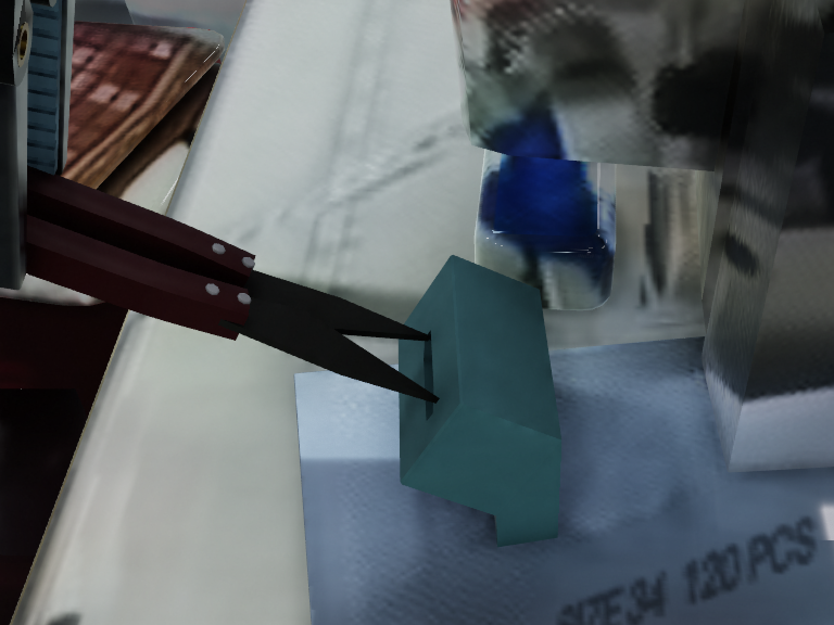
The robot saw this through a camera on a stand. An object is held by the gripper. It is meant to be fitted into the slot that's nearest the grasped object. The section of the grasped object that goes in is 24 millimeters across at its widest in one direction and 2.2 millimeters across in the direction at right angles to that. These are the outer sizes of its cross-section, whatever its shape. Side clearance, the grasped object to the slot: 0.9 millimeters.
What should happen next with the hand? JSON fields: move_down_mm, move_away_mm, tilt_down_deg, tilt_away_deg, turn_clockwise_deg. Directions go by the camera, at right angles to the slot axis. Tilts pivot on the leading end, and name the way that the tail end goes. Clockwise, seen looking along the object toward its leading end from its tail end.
{"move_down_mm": 1.5, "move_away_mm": 2.3, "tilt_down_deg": 0, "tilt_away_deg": -1, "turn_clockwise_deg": 7}
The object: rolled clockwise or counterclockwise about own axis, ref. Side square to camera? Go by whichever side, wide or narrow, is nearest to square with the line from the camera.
Clockwise
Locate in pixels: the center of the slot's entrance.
[428, 374]
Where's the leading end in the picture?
[433, 368]
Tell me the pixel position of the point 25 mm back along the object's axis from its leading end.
[327, 330]
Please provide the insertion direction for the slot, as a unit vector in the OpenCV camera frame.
[0.89, 0.34, 0.32]
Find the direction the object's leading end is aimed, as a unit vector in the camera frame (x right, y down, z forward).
[0.89, 0.34, 0.31]
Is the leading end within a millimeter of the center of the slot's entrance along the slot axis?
Yes
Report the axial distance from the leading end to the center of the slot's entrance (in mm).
0.2
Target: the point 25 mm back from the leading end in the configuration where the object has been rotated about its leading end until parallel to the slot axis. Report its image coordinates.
[328, 330]
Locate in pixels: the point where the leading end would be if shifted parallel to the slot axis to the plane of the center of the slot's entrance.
[434, 369]
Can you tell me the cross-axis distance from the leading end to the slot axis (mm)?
2.8
